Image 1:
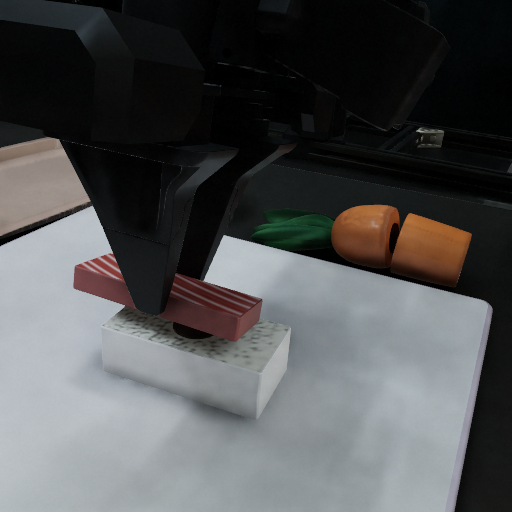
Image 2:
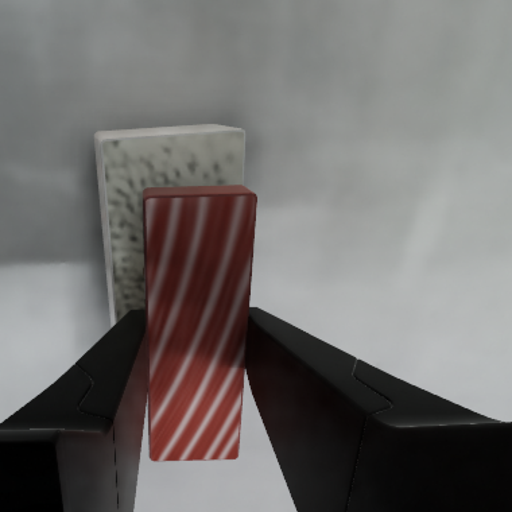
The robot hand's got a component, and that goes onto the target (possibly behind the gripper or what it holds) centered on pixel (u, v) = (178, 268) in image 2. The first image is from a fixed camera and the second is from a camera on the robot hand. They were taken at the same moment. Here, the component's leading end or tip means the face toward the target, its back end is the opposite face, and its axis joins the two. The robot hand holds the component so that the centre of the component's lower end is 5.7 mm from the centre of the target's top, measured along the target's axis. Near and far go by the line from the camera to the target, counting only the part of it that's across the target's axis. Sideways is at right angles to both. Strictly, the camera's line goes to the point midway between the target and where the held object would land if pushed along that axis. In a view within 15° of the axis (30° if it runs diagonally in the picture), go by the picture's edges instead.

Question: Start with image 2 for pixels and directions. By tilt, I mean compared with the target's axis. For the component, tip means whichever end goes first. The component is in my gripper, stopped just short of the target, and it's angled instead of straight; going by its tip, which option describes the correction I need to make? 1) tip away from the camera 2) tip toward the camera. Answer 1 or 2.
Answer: 2
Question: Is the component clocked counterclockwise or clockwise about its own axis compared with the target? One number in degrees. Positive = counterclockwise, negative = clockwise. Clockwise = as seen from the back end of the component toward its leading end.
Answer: -1.5
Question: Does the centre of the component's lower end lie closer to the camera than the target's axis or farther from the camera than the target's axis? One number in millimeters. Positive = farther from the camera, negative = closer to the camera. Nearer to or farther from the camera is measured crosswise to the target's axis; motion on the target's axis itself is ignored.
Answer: 13
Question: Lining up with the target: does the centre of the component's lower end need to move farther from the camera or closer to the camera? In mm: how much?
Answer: Closer, 13 mm
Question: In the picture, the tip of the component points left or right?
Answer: right
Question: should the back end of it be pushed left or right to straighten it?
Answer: right
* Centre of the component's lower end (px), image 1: (165, 306)
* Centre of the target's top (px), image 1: (197, 324)
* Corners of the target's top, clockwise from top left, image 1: (98, 324), (146, 286), (292, 324), (261, 372)
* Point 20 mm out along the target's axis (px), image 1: (198, 282)
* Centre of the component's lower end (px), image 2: (191, 323)
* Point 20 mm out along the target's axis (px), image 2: (200, 302)
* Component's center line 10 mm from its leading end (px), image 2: (196, 342)
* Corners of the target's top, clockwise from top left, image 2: (99, 138), (248, 128), (237, 365), (120, 383)
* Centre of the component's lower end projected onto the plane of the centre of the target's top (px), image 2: (185, 312)
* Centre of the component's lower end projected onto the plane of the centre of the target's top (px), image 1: (165, 318)
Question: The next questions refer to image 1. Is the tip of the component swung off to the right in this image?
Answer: No.
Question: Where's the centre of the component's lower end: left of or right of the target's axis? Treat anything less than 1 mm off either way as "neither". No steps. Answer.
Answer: Left
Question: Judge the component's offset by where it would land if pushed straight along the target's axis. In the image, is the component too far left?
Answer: Yes
